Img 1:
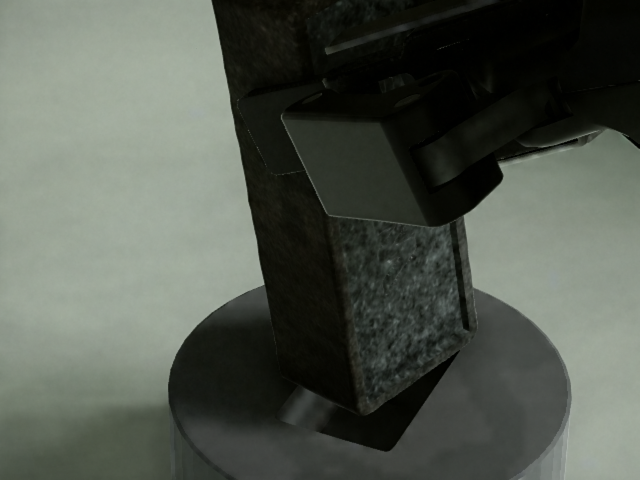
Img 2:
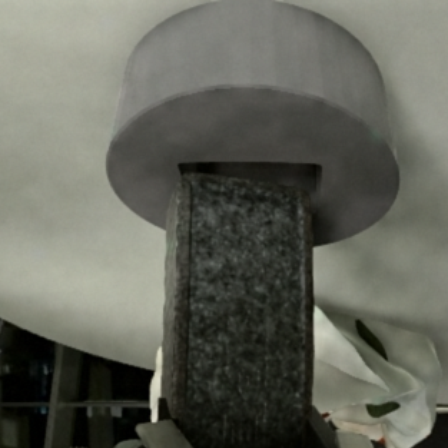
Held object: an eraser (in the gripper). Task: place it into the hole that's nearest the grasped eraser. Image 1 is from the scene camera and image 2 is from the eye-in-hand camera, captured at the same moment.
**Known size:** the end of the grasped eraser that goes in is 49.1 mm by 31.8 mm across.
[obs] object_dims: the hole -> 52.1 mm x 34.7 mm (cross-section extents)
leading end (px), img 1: (381, 360)

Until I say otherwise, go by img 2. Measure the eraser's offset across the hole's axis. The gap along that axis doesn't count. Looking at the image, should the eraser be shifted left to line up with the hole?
No

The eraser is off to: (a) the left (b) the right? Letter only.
a

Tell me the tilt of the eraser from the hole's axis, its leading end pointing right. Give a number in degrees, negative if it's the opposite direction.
-3

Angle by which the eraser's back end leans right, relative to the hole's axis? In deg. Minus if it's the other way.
3
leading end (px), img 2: (235, 194)
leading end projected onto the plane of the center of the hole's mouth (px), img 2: (236, 186)
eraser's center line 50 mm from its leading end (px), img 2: (235, 322)

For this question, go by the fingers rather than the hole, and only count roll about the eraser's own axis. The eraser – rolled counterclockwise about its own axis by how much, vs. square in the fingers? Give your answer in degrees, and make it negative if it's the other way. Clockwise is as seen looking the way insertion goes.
-6

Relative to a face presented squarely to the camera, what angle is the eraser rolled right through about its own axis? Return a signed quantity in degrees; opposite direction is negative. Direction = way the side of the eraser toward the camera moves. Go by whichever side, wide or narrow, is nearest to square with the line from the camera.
16
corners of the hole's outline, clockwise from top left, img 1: (351, 316), (462, 347), (389, 453), (272, 418)
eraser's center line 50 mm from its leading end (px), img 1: (358, 210)
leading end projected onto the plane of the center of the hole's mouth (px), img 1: (381, 370)
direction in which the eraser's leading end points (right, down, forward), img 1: [0.14, 0.83, 0.54]

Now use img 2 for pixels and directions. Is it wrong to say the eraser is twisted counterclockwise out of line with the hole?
Yes

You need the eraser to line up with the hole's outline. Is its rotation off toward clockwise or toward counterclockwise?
It's off toward clockwise.

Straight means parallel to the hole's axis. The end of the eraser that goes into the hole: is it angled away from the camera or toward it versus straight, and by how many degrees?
Toward the camera, 8°

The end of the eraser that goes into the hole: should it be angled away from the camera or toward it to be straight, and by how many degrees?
Away from the camera, 8°
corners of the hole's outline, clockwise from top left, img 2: (176, 162), (323, 164), (317, 213), (193, 210)
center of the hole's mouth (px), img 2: (252, 188)
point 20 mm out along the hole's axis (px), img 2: (250, 232)
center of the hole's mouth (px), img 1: (369, 382)
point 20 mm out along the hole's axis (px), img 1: (371, 324)

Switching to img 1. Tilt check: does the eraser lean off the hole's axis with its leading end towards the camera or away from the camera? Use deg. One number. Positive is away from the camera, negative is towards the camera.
-1
